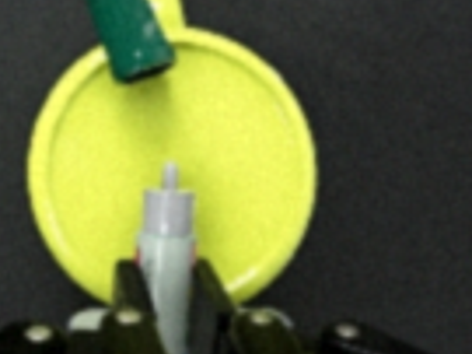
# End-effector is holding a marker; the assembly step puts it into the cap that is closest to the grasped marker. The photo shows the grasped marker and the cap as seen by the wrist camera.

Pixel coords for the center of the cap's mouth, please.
(146, 74)

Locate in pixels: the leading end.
(170, 161)

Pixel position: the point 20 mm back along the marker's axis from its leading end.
(167, 238)

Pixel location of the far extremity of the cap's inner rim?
(148, 78)

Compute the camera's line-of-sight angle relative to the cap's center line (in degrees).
80°

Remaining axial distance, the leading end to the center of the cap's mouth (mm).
24.6 mm

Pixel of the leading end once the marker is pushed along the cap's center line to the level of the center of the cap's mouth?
(137, 74)

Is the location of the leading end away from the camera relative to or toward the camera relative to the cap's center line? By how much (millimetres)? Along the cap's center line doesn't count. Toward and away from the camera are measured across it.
Can't tell exactly from this view: probably between 24.0 mm toward and 1.0 mm toward. I'd look again from closer, or from another side.

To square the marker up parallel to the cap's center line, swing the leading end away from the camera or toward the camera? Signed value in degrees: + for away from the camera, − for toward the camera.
2

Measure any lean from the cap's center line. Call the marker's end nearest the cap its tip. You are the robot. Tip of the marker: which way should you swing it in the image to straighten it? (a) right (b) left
b

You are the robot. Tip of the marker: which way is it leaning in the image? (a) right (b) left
a

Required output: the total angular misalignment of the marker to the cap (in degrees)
23°
